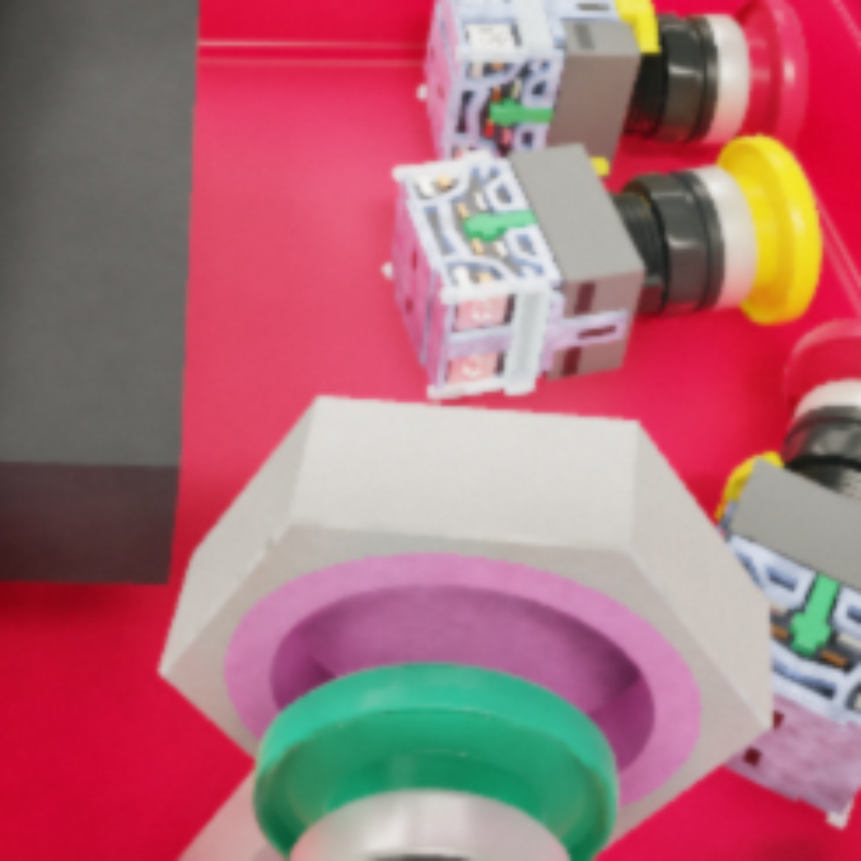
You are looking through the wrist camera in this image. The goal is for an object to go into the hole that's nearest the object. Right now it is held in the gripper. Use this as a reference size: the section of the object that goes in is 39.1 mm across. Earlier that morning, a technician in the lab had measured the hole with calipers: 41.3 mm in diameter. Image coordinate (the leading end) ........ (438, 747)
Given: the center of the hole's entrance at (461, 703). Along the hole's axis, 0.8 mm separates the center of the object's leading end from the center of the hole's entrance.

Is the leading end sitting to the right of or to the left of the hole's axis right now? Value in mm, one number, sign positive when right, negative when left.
-1.8

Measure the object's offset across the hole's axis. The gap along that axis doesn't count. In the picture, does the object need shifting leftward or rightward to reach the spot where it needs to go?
It needs shifting rightward.

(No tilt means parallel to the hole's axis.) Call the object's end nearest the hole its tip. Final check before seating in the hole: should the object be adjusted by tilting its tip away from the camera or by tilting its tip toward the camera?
It should be adjusted by tilting its tip 2° toward the camera.

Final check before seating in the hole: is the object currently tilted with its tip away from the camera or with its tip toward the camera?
It is tilted with its tip 2° away from the camera.

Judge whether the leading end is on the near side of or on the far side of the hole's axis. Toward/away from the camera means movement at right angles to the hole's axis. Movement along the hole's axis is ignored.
far side

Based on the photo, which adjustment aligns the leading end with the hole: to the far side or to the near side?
near side

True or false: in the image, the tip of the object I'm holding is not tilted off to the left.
False

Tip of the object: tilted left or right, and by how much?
Left by 4°

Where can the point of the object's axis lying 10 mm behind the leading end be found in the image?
(433, 832)

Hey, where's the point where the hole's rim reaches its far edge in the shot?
(446, 803)

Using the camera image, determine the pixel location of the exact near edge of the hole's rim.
(477, 587)

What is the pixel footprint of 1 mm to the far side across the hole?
5.2

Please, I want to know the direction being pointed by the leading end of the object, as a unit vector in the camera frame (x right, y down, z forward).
[0.02, -0.62, 0.79]

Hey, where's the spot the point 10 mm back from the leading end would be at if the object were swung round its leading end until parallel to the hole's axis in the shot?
(426, 833)

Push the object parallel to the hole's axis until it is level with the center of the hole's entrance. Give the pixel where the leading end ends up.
(439, 741)

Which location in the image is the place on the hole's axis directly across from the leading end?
(460, 709)
